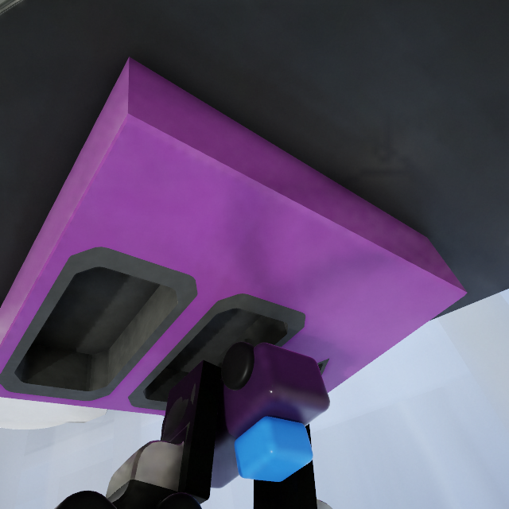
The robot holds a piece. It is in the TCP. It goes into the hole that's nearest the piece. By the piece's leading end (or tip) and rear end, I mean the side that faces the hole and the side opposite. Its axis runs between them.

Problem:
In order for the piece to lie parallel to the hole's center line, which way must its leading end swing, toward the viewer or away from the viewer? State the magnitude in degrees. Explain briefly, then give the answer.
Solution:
Leading end at (233, 385)
30 mm back along its center line: (249, 477)
If it were straight, that would be at (250, 479)
The difference has a component of 2.1 px toward the viewer
At about 1.08 px/mm, that's 2.1 / 1.08 = 1.9 mm
Its rear end leans asin(1.9 / 30) = 4° that way, so its leading end points away from the viewer
Answer: Toward, 4 deg
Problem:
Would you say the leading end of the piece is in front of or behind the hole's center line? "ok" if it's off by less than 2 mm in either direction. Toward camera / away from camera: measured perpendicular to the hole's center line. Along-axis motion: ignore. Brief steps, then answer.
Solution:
Leading end at (233, 385), hole at (213, 363)
Gap along the axis ≈ 9.5 mm
Pushed straight in, it lands at (229, 360)
Its miss has a component of 0.4 px away from the viewer
Scale that way ≈ 1.46 px/mm
Offset = 0.4 / 1.46 = 0.3 mm
Answer: ok
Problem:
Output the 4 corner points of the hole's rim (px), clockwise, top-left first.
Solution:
(225, 304), (296, 325), (203, 407), (136, 398)
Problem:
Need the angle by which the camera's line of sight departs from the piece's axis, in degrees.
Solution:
59 deg
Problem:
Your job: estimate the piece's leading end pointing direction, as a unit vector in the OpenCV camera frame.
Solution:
[-0.19, -0.65, 0.74]
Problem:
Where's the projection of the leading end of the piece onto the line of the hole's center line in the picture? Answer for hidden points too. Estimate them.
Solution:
(216, 388)
